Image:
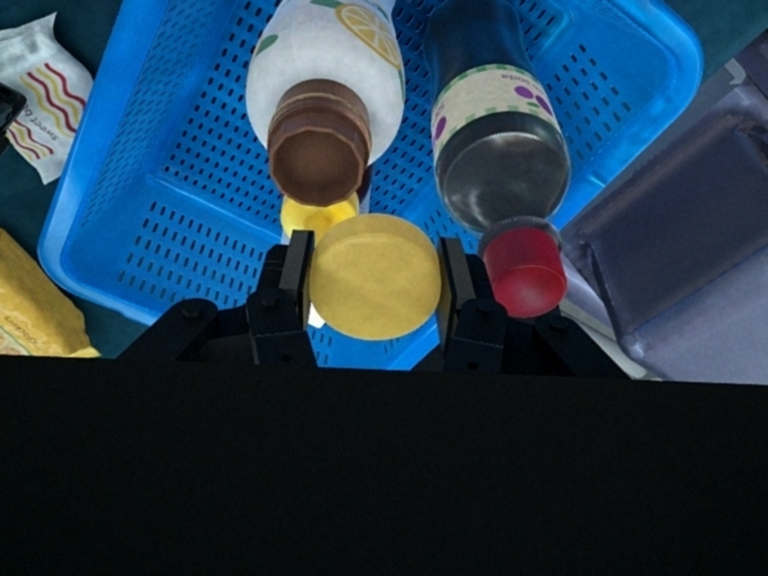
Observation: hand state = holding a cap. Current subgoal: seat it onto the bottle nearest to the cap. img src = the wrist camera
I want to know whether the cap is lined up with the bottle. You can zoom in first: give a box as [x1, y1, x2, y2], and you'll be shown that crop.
[270, 50, 610, 390]
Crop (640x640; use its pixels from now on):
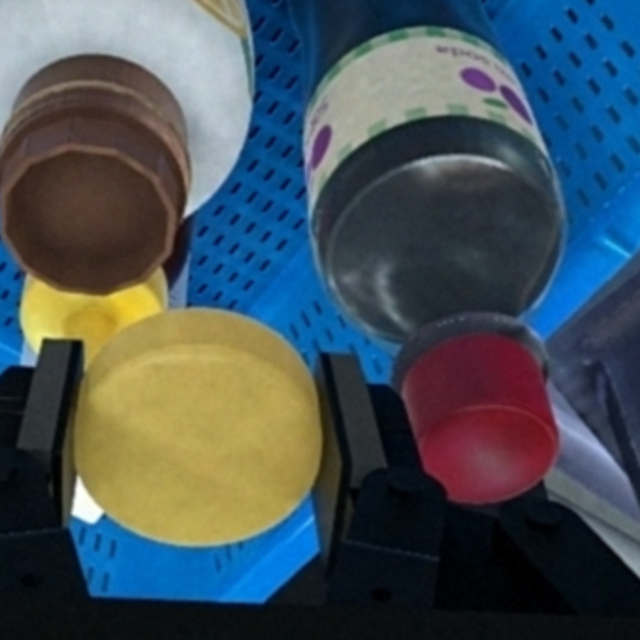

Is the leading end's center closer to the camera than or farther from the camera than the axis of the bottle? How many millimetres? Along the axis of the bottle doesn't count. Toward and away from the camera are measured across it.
Farther, 4.6 mm

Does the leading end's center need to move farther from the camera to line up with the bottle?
No

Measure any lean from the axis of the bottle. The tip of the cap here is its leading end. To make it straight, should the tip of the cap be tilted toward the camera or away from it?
The tip should be tilted 7° toward the camera.

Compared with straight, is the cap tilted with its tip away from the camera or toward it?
It's tilted with its tip away from the camera.

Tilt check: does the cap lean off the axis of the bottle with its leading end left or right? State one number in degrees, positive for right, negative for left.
1
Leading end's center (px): (198, 407)
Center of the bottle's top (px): (86, 223)
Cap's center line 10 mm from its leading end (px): (197, 442)
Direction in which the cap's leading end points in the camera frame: [0.00, -0.60, 0.80]
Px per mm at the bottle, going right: 5.2
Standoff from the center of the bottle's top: 45.1 mm
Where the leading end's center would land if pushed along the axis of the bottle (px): (200, 253)
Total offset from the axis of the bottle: 22.8 mm
